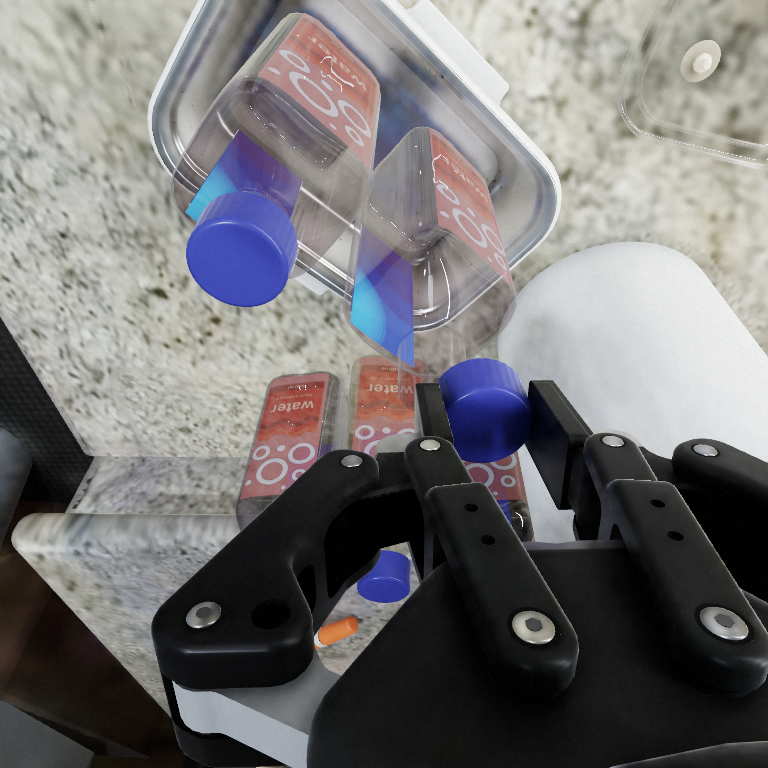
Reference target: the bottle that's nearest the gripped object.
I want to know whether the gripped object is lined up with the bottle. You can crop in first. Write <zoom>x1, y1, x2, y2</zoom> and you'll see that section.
<zoom>290, 210, 590, 510</zoom>
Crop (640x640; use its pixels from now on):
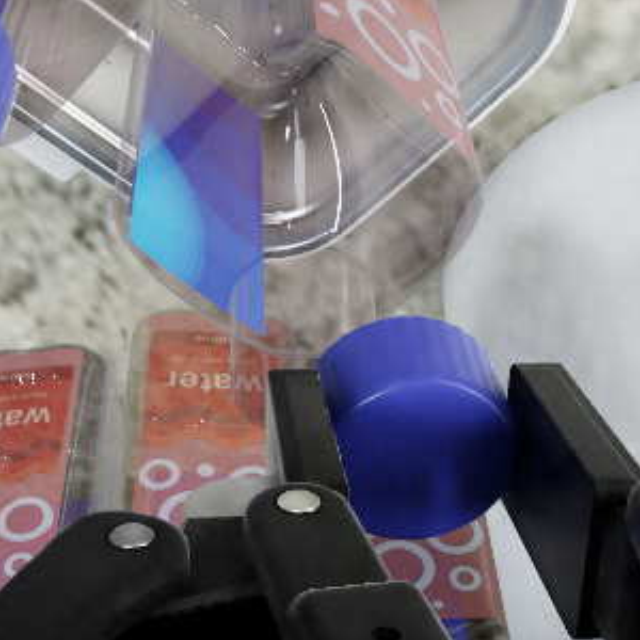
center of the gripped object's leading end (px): x=399, y=401
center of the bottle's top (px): x=306, y=384
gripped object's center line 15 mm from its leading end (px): x=415, y=458
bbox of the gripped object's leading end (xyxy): [301, 315, 498, 479]
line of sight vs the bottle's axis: 44°
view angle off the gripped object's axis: 35°
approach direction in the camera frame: [0.03, -0.68, 0.73]
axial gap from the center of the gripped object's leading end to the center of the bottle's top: 10.3 mm
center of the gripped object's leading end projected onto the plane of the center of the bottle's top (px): x=393, y=357
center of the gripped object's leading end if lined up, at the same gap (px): x=308, y=428
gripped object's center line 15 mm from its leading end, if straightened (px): x=409, y=472
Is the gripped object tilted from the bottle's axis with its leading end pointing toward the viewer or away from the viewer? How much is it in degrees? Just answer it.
away, 10°
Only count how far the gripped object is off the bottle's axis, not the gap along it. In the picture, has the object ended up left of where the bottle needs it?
No
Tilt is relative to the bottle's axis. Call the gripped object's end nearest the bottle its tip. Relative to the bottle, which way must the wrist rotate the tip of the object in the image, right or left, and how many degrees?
Right, 4 degrees
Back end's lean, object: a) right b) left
a
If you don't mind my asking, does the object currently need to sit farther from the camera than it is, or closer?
farther
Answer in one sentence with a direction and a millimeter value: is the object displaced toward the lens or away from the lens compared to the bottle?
It is displaced 4.2 mm toward the lens.
